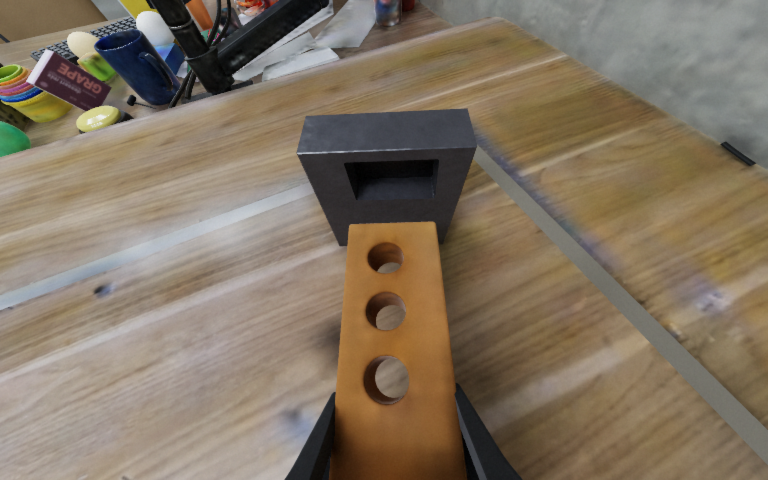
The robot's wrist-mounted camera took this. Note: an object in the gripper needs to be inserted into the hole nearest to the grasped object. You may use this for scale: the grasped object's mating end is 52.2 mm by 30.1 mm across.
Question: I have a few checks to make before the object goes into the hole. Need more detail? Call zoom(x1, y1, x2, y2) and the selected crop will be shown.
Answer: zoom(200, 40, 640, 480)
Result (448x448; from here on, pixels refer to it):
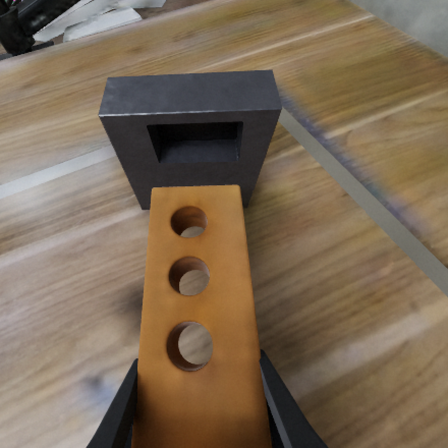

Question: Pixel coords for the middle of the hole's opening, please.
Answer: (196, 144)

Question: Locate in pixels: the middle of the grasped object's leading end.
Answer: (197, 198)

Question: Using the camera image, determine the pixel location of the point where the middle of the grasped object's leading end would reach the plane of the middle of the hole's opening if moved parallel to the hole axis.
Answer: (197, 158)

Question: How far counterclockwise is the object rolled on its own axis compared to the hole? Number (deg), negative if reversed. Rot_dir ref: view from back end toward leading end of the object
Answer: 1.1

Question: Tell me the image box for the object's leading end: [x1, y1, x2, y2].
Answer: [152, 183, 243, 210]

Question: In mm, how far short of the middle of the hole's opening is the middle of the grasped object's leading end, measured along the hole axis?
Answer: 31.3 mm

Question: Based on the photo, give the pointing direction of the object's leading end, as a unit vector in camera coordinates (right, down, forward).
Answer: [0.01, -0.88, 0.47]

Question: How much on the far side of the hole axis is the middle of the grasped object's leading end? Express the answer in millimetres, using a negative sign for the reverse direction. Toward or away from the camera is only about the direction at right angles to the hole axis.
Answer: 13.5

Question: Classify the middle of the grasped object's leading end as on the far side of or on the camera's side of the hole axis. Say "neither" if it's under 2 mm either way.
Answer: Far side

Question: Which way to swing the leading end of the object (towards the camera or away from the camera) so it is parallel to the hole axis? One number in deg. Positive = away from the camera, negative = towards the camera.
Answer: 0.7
